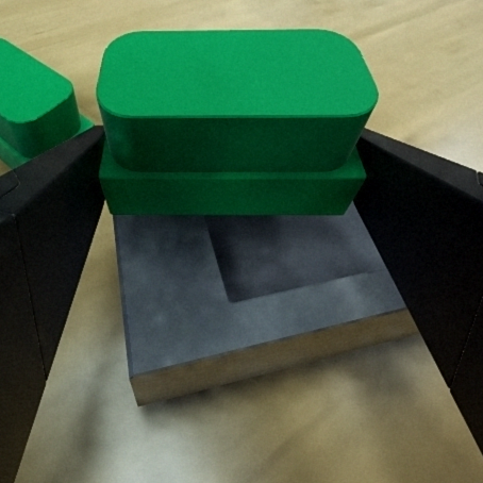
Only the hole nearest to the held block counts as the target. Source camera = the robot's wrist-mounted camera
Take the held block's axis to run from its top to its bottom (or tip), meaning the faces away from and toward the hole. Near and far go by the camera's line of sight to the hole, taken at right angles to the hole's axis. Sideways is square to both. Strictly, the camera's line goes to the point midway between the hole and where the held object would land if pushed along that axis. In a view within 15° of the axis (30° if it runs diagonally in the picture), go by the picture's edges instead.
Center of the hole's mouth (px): [314, 224]
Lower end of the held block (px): [222, 165]
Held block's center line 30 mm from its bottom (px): [229, 96]
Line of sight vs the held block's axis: 33°
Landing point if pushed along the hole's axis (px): [218, 194]
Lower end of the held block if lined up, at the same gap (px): [327, 196]
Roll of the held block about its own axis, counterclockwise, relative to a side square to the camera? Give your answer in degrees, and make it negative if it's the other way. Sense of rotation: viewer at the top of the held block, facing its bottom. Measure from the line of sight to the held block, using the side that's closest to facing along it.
9
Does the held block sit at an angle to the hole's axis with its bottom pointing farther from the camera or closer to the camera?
Farther
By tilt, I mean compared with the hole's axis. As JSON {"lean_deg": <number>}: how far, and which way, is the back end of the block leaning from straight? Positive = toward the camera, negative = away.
{"lean_deg": 4}
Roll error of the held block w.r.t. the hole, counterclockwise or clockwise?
Clockwise
